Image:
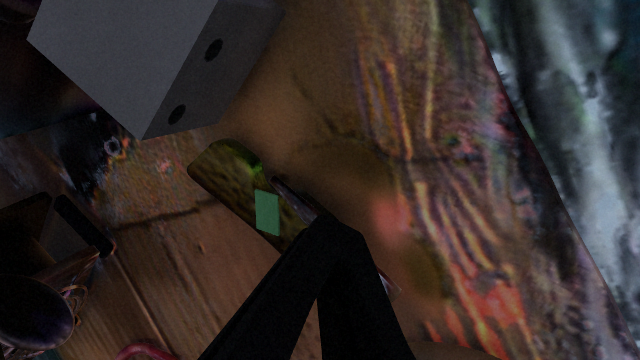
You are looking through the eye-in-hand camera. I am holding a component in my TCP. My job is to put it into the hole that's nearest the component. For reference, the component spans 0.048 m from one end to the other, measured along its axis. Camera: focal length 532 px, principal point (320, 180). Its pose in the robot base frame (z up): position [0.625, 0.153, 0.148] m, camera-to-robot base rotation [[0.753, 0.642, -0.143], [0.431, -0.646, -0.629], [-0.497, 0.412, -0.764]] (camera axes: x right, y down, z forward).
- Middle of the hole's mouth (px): (176, 114)
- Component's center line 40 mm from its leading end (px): (374, 276)
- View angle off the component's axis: 88.5°
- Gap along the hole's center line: 34 mm
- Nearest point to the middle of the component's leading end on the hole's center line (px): (263, 189)
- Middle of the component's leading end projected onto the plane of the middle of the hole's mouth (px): (183, 101)
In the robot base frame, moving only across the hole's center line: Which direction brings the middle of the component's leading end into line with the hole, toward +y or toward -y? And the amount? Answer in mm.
-y, 5 mm
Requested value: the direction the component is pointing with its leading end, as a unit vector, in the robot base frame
[-0.98, 0.16, 0.10]
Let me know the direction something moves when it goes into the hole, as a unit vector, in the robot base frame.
[-1.00, 0.00, 0.00]
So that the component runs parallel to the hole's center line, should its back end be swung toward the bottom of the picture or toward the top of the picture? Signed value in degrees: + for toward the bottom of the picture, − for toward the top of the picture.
-2.8
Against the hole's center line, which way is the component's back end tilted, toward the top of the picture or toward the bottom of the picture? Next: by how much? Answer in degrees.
Down, 2.8°
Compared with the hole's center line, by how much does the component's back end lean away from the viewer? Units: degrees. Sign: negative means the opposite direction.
+10.9
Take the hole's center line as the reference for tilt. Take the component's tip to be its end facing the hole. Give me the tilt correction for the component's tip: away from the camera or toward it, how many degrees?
Away from the camera, 10.9°
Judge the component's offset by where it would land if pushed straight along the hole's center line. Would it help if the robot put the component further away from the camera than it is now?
Yes
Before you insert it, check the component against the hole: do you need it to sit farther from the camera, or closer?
Farther
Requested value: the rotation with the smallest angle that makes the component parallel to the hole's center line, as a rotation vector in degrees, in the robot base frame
[0, -6, 10]
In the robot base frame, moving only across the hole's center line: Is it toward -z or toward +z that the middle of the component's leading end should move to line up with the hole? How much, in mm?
+z, 1 mm
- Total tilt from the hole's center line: 11.2°
